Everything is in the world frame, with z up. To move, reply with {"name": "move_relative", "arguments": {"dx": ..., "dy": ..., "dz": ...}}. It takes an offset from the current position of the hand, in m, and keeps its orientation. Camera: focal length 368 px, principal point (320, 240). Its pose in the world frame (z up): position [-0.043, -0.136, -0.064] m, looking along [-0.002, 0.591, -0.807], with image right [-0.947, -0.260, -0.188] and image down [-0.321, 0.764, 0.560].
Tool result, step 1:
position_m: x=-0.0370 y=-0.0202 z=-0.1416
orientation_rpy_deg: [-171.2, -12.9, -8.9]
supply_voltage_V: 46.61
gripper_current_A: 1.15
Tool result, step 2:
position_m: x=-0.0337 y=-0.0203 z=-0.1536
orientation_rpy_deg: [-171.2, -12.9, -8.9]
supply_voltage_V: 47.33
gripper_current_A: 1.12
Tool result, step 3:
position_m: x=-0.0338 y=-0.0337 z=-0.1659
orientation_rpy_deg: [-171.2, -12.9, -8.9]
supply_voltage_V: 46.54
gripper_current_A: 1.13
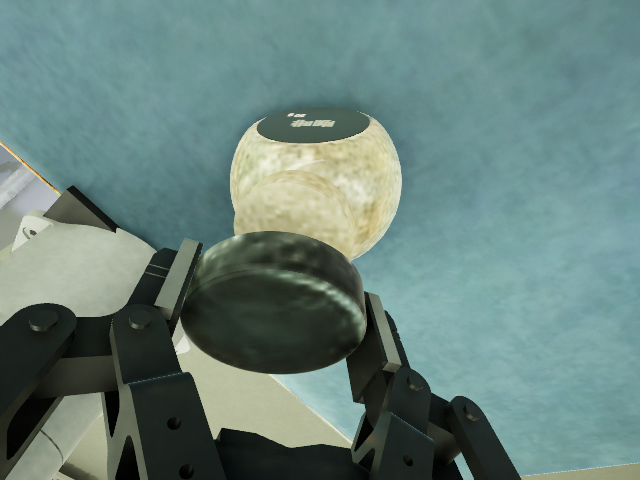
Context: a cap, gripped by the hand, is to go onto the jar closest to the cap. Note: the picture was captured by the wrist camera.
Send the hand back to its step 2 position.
{"name": "move_relative", "arguments": {"dx": 0.0001, "dy": 0.0134, "dz": 0.0123}}

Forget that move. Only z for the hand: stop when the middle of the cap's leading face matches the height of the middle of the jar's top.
{"name": "move_relative", "arguments": {"dx": 0.0000, "dy": 0.0000, "dz": -0.0312}}

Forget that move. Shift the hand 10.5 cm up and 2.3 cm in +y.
{"name": "move_relative", "arguments": {"dx": 0.0000, "dy": 0.0230, "dz": 0.1050}}
